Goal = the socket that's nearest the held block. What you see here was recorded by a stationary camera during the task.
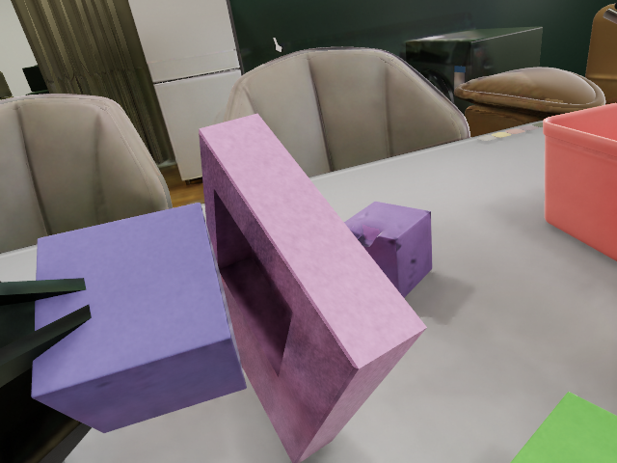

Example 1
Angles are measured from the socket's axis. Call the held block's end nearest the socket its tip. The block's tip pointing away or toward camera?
toward
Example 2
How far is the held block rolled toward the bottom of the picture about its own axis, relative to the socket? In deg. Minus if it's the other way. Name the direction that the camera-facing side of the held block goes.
0.5
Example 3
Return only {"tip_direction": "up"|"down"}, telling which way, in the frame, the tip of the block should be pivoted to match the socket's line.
{"tip_direction": "up"}
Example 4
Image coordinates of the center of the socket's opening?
[247, 286]
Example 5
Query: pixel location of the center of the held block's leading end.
[224, 298]
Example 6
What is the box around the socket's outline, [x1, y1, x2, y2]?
[213, 185, 293, 377]
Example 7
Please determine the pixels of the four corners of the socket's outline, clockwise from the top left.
[213, 185], [293, 313], [278, 377], [218, 269]
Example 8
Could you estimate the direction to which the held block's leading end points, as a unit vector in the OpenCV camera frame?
[0.95, -0.23, 0.20]
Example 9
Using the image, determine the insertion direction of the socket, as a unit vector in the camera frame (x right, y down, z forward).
[0.84, -0.35, 0.41]
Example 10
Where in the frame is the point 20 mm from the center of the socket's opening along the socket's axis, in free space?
[203, 306]
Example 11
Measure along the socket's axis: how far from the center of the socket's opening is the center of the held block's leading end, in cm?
1.15 cm
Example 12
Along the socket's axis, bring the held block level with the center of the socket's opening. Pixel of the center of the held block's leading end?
[249, 287]
